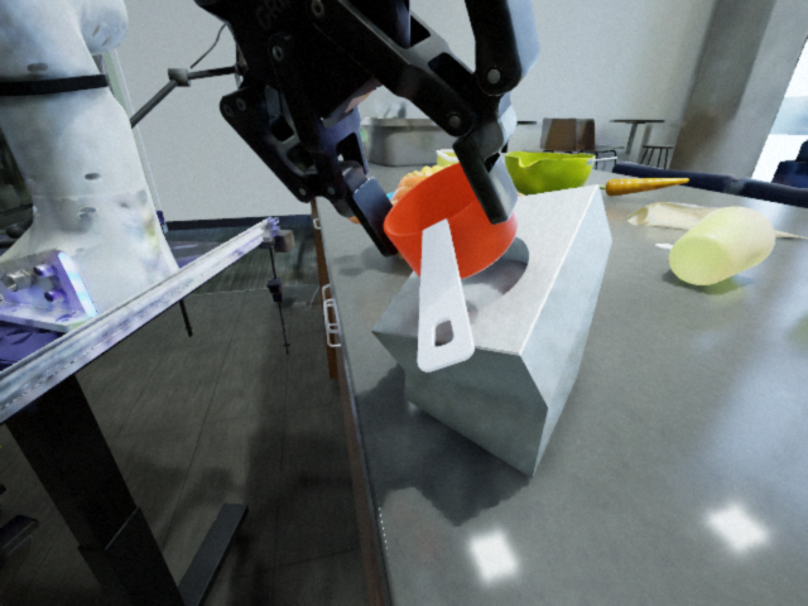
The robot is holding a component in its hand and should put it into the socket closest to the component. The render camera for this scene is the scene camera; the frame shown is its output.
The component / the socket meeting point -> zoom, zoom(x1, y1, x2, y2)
zoom(360, 120, 580, 340)
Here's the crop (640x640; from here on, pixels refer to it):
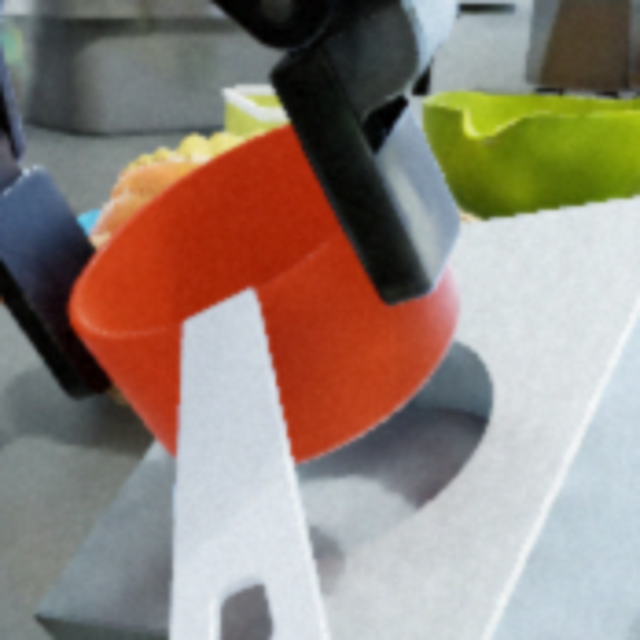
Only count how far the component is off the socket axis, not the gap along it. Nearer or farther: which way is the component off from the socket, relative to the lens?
Farther
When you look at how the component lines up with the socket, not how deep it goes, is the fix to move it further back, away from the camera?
No
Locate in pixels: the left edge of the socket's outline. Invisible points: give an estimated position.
(174, 519)
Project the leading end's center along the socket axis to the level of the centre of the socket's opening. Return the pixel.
(333, 419)
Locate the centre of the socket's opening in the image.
(322, 441)
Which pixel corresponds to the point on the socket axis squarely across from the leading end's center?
(297, 394)
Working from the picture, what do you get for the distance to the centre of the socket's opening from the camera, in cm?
20.5 cm
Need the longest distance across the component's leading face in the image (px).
314 px
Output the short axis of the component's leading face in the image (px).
155 px
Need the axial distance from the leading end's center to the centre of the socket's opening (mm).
12 mm
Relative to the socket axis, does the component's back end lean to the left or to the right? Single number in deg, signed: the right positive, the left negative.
0
